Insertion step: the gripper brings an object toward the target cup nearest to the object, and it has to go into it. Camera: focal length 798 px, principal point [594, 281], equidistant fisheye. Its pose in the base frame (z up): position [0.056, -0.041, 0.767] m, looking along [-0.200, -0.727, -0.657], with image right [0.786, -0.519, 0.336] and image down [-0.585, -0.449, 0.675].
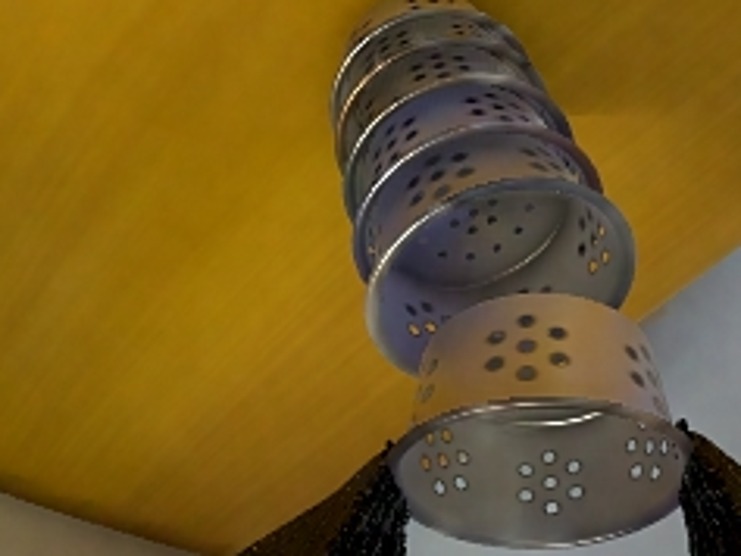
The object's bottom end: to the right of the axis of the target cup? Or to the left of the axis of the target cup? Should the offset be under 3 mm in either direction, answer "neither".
neither
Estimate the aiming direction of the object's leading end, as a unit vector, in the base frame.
[0.25, -0.12, -0.96]
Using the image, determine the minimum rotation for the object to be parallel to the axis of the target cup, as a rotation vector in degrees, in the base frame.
[7, 14, 0]
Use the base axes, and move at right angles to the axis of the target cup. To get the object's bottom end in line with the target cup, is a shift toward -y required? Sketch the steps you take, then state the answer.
Move to the right ≈ -1.2 mm, along [0.92, -0.40, 0.00]
Move away from the viewer ≈ -10.8 mm, along [-0.40, -0.92, 0.00]
y: -1.2 × -0.4 + -10.8 × -0.92 = 10.4 mm
Answer: No
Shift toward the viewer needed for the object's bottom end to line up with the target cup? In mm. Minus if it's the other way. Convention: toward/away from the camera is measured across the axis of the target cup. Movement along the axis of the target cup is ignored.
10.8
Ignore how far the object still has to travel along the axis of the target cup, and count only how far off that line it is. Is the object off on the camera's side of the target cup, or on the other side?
the other side
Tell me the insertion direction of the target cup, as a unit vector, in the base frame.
[0.00, 0.00, -1.00]
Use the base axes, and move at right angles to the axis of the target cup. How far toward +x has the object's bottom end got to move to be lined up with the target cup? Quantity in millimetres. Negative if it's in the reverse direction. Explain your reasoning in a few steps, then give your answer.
Move to the right ≈ -1.2 mm, along [0.92, -0.40, 0.00]
Move away from the viewer ≈ -10.8 mm, along [-0.40, -0.92, 0.00]
x: -1.2 × 0.92 + -10.8 × -0.4 = 3.2 mm
Answer: 3.2
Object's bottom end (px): [538, 364]
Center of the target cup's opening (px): [506, 295]
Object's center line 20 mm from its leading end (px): [540, 430]
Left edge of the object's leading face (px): [429, 380]
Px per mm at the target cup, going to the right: 3.8
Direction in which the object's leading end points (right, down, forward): [-0.07, -0.74, 0.67]
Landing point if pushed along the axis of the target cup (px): [520, 318]
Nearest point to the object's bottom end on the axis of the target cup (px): [524, 341]
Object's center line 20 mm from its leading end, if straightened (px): [562, 425]
